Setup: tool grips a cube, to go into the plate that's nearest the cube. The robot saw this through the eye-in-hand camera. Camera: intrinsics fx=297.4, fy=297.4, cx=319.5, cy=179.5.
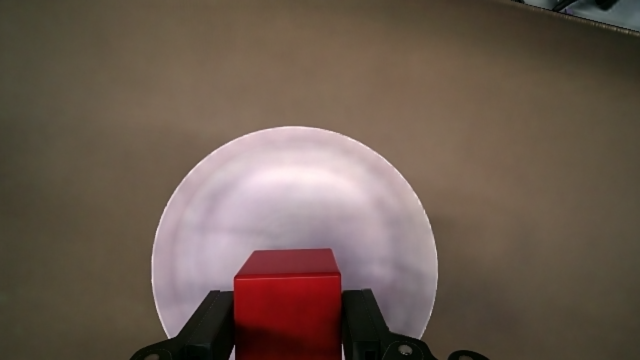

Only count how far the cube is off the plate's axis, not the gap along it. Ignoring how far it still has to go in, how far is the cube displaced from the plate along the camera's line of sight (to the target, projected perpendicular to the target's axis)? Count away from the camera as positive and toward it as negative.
+9.9 mm
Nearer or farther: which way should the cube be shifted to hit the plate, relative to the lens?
Nearer
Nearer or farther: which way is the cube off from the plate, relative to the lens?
Farther
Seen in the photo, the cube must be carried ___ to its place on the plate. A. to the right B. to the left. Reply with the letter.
B
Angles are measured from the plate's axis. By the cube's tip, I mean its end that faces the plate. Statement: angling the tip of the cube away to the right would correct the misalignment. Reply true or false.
true
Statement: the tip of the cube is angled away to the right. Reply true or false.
false
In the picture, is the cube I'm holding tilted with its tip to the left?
Yes
